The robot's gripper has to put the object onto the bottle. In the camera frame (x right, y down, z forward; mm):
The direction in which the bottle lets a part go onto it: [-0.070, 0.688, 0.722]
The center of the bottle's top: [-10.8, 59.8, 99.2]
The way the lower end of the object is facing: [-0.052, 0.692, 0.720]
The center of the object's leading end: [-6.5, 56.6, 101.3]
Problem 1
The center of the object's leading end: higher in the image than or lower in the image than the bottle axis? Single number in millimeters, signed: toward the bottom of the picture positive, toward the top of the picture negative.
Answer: -3.8
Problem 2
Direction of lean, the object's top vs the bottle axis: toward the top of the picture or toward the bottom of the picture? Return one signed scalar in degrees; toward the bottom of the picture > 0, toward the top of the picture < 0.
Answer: 0
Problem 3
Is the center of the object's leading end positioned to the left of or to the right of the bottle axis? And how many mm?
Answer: right, 4.2 mm
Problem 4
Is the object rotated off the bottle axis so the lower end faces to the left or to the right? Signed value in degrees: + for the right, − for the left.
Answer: 1
